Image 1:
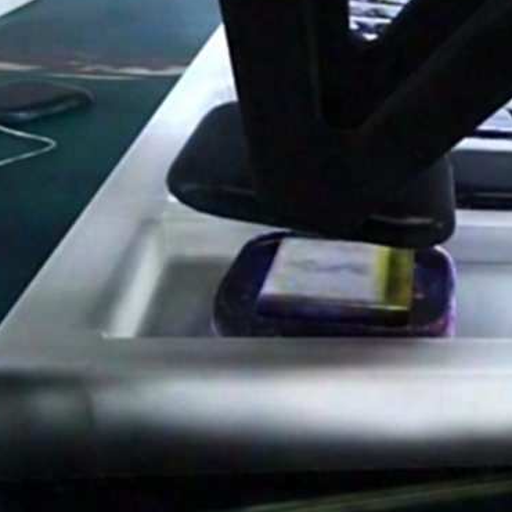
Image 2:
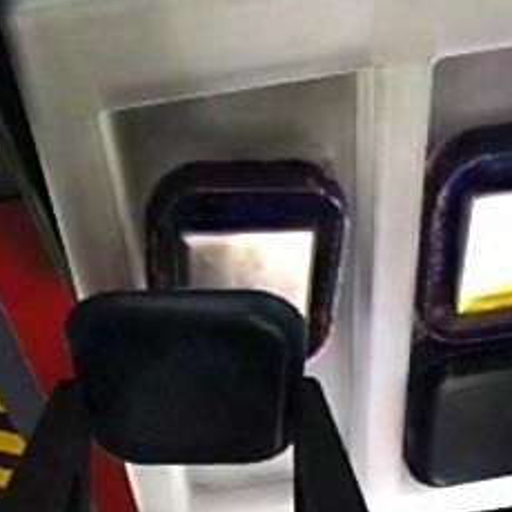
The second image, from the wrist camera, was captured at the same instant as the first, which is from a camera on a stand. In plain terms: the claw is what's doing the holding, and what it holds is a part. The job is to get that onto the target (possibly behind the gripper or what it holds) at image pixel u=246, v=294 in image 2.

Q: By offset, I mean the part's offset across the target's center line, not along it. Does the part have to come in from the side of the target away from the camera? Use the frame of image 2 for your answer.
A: No
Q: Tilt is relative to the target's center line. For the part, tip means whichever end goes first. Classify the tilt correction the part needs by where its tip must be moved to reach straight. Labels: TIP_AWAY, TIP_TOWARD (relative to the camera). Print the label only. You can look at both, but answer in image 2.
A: TIP_AWAY
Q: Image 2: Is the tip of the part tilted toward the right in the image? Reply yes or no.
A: yes
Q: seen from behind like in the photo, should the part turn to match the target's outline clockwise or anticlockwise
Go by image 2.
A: clockwise
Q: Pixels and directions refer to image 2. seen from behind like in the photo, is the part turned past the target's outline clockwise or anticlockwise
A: anticlockwise
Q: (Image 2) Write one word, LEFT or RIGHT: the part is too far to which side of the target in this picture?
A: LEFT
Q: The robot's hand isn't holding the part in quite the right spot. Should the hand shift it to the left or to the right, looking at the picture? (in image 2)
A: It should shift it to the right.
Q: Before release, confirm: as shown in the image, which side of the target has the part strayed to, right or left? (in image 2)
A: Left
